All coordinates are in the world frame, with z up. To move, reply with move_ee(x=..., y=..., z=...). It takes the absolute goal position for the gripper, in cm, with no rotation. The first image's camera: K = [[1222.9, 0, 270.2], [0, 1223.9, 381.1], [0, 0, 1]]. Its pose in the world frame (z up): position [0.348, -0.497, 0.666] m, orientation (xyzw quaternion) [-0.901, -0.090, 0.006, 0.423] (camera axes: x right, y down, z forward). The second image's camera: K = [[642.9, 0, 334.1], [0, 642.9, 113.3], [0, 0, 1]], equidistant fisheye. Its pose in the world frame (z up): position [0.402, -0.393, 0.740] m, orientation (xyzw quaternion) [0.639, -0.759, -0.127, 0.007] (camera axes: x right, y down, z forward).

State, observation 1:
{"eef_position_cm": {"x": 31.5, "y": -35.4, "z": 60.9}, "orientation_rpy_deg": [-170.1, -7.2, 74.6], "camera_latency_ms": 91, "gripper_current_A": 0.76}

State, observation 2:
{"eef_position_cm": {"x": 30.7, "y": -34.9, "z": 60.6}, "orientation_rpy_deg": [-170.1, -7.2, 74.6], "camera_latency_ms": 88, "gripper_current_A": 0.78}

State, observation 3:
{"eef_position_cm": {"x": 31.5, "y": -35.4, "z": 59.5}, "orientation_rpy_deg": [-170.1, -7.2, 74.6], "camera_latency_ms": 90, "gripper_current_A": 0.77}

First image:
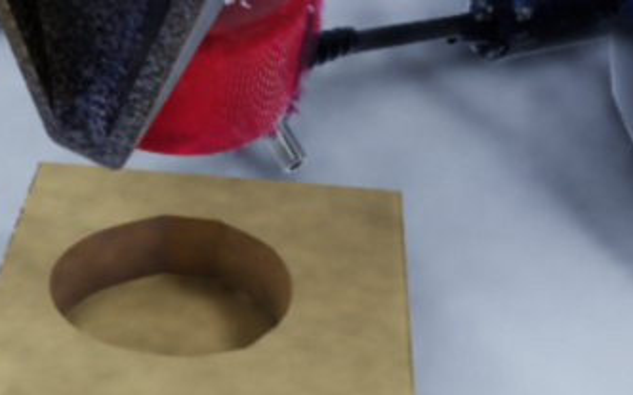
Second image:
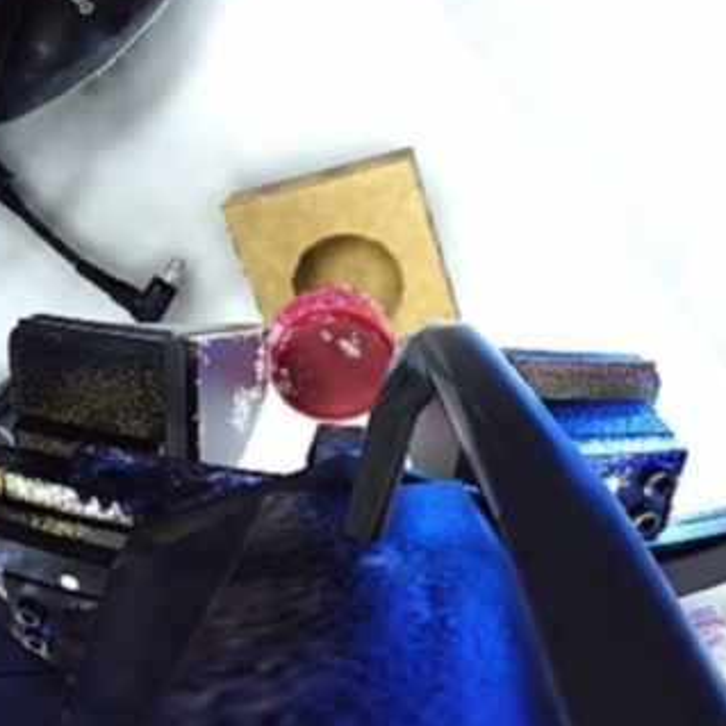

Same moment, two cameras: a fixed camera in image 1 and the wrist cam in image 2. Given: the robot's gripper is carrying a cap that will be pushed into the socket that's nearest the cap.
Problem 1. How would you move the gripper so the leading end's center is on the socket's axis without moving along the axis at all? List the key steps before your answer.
Now at {"x": 31.5, "y": -35.4, "z": 59.5}
Move by {"x": 0.0, "y": -0.1, "z": 0.0}
x: 31.5 + 0.0 = 31.5
y: -35.4 - 0.1 = -35.5
z: 59.5 + 0.0 = 59.5
Final answer: move_ee(x=31.5, y=-35.5, z=59.5)
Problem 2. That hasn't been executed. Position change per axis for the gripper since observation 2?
{"x": 0.8, "y": -0.5, "z": -1.1}
